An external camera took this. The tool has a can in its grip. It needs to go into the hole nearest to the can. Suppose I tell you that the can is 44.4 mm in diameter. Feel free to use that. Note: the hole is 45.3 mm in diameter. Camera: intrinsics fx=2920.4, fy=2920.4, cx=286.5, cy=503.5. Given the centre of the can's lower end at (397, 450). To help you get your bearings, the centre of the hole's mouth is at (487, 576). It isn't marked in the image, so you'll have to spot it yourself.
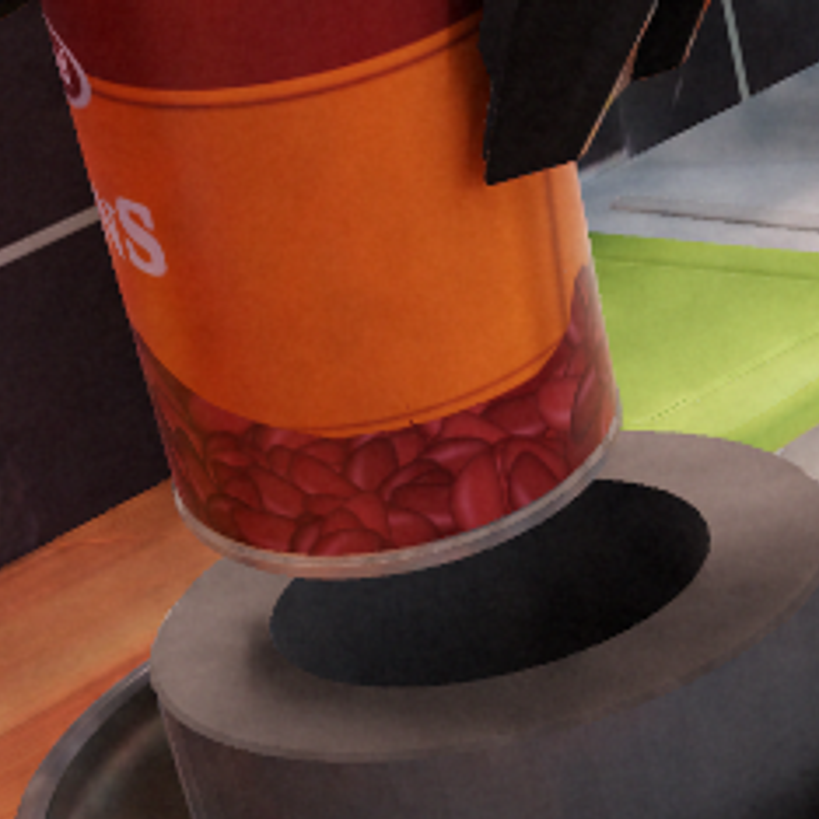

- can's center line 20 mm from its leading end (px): (356, 272)
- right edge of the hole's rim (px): (707, 522)
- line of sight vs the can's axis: 59°
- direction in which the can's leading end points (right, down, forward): [0.21, 0.83, 0.52]
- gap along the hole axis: 17.2 mm
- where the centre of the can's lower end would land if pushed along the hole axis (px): (436, 605)
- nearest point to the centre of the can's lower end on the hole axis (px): (449, 422)
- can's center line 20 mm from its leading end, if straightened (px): (349, 260)
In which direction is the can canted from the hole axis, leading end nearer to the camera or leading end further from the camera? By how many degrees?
further, 9°
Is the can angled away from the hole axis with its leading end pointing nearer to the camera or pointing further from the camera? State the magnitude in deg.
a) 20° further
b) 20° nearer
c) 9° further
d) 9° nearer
c
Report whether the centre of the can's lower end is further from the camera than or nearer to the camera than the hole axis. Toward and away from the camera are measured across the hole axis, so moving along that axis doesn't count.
nearer
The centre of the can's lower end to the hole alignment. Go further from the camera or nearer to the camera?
further
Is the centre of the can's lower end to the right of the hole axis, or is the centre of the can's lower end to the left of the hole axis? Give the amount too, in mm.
left, 5.6 mm
